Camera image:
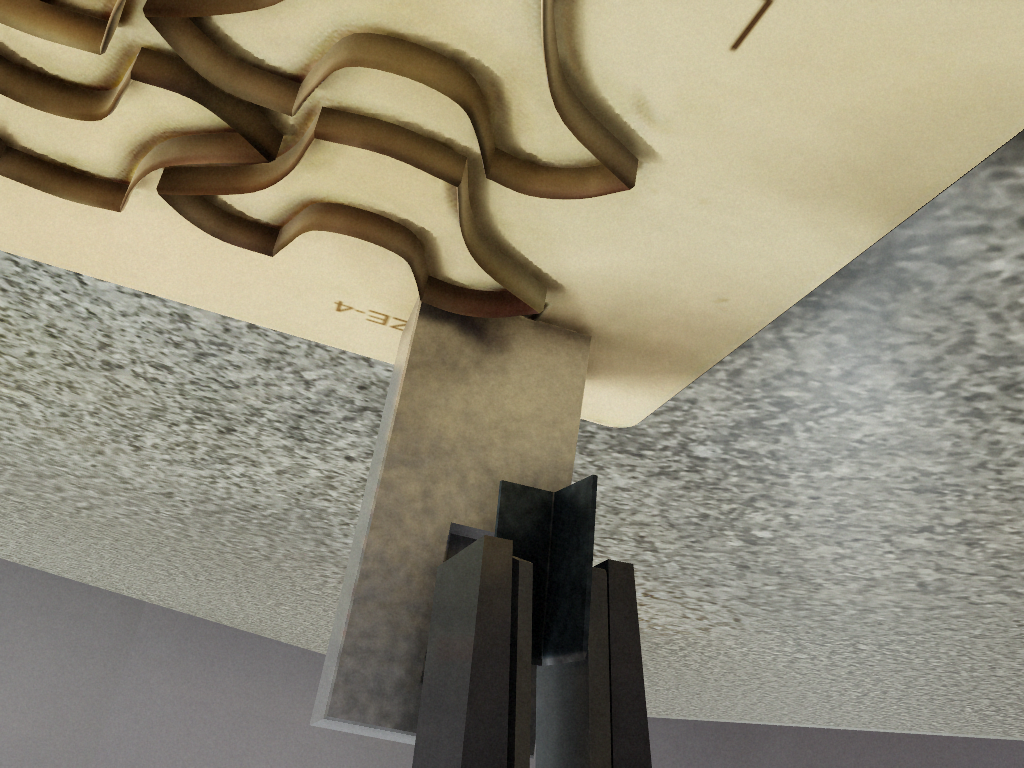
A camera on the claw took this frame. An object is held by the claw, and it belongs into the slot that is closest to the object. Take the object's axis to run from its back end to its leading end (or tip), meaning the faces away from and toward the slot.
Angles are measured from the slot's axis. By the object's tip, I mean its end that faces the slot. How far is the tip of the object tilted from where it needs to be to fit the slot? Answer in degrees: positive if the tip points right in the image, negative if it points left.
-9°
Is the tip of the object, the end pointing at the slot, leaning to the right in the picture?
No
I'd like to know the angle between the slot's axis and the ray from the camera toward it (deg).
17
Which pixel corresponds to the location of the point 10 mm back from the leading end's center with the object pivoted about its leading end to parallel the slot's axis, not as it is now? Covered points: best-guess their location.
[543, 557]
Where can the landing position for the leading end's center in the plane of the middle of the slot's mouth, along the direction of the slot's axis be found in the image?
[462, 609]
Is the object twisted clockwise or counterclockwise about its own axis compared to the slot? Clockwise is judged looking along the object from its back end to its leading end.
counterclockwise
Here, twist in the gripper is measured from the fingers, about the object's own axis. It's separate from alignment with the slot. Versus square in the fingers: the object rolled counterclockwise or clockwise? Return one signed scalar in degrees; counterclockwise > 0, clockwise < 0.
-1
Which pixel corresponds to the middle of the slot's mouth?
[471, 607]
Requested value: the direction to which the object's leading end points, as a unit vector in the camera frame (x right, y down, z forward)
[-0.44, 0.32, 0.84]
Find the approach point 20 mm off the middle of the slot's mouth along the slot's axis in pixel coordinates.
[502, 587]
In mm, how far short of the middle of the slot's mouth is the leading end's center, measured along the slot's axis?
35 mm
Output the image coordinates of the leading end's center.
[521, 571]
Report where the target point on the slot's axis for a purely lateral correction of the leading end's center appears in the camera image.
[531, 569]
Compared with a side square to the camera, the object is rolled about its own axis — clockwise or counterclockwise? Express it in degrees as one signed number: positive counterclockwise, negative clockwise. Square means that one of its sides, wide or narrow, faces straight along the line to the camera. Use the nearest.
-26
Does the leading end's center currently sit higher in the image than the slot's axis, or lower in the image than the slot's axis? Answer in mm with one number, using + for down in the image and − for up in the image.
0
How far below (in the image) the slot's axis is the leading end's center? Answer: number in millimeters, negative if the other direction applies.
0
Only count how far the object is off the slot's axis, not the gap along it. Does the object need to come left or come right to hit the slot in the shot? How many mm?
Right, 2 mm
